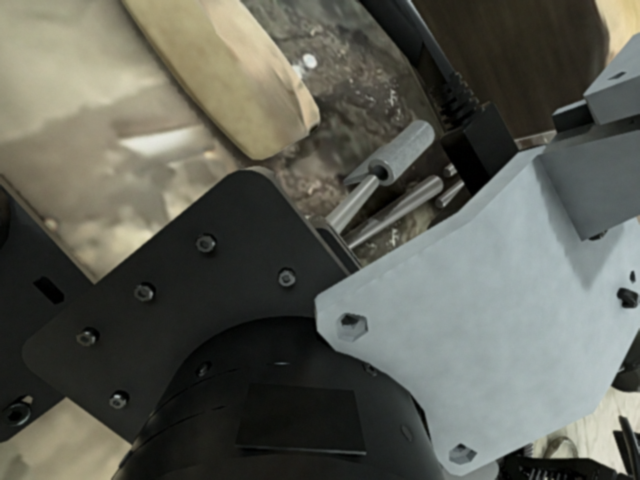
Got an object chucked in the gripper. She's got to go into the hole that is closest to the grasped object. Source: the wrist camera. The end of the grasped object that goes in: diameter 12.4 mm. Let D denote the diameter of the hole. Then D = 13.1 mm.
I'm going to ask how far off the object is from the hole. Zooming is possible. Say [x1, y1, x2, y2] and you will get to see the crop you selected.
[320, 130, 420, 230]
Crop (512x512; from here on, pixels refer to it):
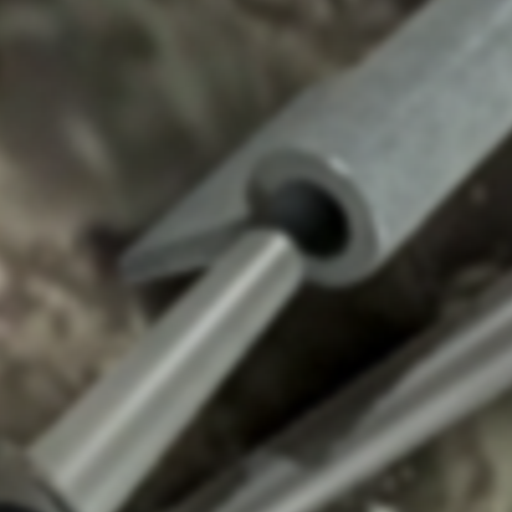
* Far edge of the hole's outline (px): (288, 241)
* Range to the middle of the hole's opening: 21.6 cm
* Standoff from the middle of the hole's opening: 5 mm
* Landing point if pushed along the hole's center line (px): (292, 238)
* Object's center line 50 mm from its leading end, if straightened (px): (48, 476)
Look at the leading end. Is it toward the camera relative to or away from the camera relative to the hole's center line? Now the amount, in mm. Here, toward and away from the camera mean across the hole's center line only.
Away, 6 mm
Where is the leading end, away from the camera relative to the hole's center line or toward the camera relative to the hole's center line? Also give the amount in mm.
Away, 6 mm
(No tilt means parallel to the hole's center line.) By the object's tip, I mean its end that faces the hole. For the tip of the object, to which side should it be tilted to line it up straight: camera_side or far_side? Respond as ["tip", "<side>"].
["tip", "camera_side"]
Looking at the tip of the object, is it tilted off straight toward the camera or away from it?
Away
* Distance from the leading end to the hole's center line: 6 mm
